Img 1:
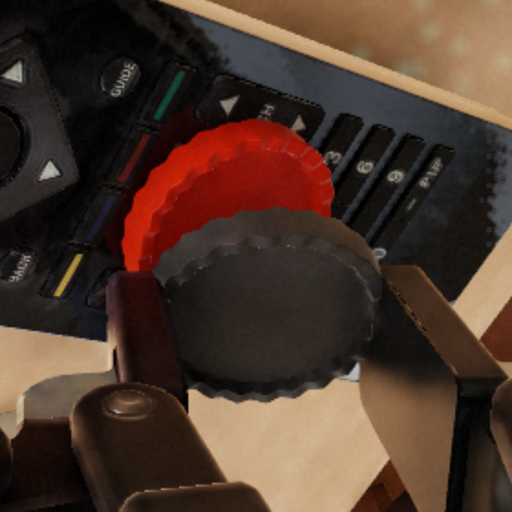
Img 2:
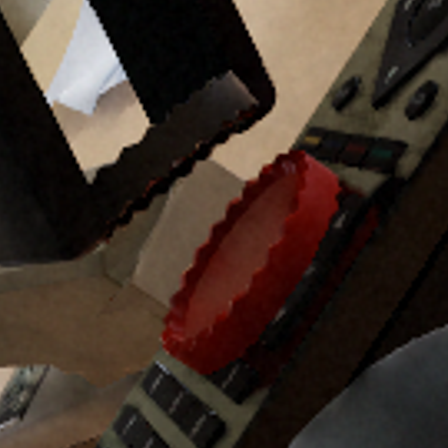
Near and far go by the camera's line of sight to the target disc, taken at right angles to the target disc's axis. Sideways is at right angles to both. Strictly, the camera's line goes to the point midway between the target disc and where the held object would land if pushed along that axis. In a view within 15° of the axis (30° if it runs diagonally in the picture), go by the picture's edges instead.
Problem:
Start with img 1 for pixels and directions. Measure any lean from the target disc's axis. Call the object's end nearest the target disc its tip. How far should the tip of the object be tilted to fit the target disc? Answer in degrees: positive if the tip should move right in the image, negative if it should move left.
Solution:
-21°
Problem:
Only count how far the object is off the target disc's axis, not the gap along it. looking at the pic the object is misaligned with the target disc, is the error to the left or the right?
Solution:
to the left
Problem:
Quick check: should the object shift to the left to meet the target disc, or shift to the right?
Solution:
It should shift to the right.
